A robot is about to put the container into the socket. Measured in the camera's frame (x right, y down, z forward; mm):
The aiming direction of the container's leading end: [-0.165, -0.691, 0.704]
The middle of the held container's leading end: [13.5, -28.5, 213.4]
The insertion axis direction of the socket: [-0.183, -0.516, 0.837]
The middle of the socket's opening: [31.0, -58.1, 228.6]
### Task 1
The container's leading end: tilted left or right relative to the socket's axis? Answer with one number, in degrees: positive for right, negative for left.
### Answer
1

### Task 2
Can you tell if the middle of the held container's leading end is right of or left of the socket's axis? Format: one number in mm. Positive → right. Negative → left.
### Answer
-22

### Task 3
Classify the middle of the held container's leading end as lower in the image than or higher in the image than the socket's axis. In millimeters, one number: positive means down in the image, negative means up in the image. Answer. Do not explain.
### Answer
17

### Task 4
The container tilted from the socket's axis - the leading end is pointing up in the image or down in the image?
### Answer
Up
